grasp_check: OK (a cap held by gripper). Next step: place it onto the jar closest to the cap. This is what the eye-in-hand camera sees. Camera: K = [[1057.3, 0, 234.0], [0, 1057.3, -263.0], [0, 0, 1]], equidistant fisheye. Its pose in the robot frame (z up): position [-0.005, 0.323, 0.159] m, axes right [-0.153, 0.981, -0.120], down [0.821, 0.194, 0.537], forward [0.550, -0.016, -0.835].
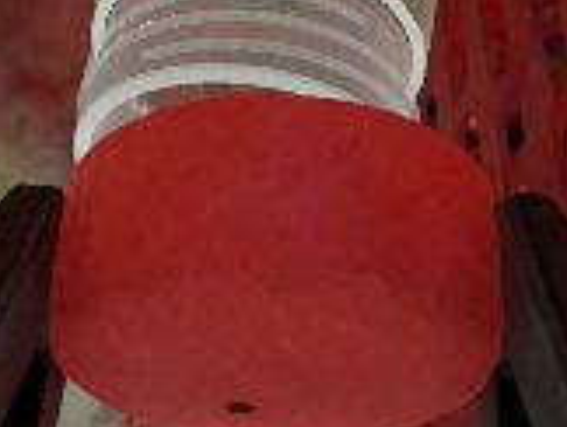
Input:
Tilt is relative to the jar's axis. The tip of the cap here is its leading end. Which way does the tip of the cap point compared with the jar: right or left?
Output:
Left
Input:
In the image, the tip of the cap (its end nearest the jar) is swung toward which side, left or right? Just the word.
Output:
left
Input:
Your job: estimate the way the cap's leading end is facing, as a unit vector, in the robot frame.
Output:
[0.03, -0.05, -1.00]
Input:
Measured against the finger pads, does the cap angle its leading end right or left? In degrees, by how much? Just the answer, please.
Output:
0°
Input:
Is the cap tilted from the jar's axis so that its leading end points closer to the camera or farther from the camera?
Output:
Farther
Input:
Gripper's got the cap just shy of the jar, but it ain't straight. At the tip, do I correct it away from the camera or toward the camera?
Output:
Toward
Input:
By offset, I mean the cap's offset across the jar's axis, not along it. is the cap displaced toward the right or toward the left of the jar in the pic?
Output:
toward the right
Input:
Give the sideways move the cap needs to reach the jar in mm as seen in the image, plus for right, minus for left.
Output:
-4.5 mm
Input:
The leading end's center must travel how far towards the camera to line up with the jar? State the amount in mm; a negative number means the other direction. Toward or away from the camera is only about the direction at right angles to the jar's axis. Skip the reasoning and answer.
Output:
1.7
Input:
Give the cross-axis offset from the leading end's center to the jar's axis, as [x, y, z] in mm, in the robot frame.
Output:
[-1.2, -4.6, 0.0]
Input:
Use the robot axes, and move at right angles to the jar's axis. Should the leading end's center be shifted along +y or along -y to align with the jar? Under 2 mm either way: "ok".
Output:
-y
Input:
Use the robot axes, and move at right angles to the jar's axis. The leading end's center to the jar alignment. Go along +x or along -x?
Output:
-x
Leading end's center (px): (279, 225)
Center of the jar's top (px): (240, 179)
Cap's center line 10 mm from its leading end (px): (275, 311)
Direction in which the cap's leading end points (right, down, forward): [0.06, -0.52, 0.85]
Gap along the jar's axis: 3.9 mm
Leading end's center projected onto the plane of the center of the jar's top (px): (283, 193)
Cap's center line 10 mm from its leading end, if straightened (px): (269, 312)
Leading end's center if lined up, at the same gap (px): (235, 211)
